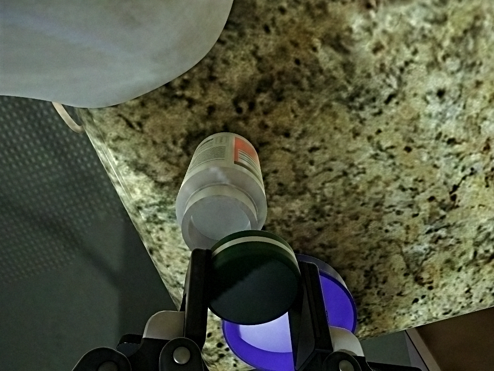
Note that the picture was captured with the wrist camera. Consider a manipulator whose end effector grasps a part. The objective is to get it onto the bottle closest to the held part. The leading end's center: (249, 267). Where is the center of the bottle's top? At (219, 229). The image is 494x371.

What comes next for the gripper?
Tilt the part's tail end 3 degrees to the left and 6 degrees nearer to the camera, pivoting on its leading end. Shift the part 14.2 mm to the left and 2.8 mm nearer to the camera. Then guide it straight on.
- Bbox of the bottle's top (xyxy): [181, 194, 257, 262]
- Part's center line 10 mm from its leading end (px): (252, 284)
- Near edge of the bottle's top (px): (219, 194)
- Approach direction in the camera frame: [-0.02, -0.37, 0.93]
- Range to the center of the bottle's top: 17.5 cm
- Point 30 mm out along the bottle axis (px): (216, 265)
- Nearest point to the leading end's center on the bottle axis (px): (216, 261)
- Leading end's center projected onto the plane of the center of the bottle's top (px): (248, 235)
